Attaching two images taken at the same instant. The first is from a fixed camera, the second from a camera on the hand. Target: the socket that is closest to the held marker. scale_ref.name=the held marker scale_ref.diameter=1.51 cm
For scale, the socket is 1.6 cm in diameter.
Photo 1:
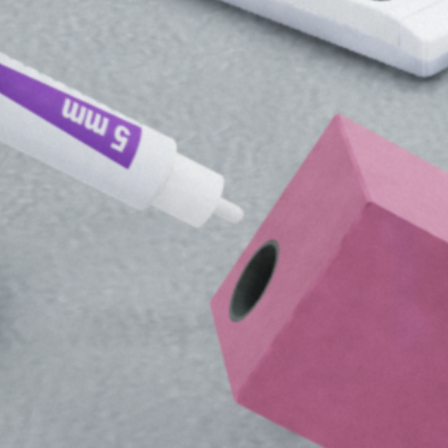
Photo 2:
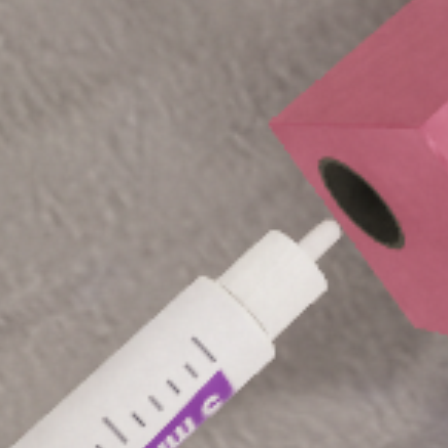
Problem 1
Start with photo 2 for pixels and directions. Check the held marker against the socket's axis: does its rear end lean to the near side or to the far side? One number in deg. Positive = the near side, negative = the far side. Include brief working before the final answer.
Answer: If it were straight, the held marker would be seen about 72° from end-on
It's seen about 74° from end-on
Its rear end leans 74 - 72 = 2° to the far side, so its leading end points to the near side
Answer: -2

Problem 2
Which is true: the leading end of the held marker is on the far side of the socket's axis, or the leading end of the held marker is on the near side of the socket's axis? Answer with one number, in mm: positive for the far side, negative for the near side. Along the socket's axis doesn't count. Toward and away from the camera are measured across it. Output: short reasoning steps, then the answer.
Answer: Photo 2: leading end at (337, 223), socket at (361, 204)
Photo 1: leading end at (242, 218), socket at (254, 280)
Let g be the gap along the axis, d the offset away from photo 2's camera, and s the offset downward in photo 2
s ≈ -0.2 mm
In photo 2 it looks 4.4 mm out along the axis: 0.95 g + 0.32 d = 4.4
In photo 1 it looks -9.8 mm across the axis (down is positive): 1.0 d - 0.03 s = -9.8
Solving: g = 7.9 mm, d = -9.8 mm
Answer: -9.8
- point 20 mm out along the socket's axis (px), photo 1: (167, 235)
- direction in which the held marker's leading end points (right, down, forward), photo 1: [0.84, 0.42, 0.33]
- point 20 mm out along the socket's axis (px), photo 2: (264, 290)
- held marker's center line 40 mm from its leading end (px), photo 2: (129, 415)
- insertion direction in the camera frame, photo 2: [0.71, -0.62, 0.33]
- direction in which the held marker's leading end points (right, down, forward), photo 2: [0.70, -0.64, 0.31]
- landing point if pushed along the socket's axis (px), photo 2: (376, 188)
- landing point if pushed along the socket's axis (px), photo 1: (276, 236)
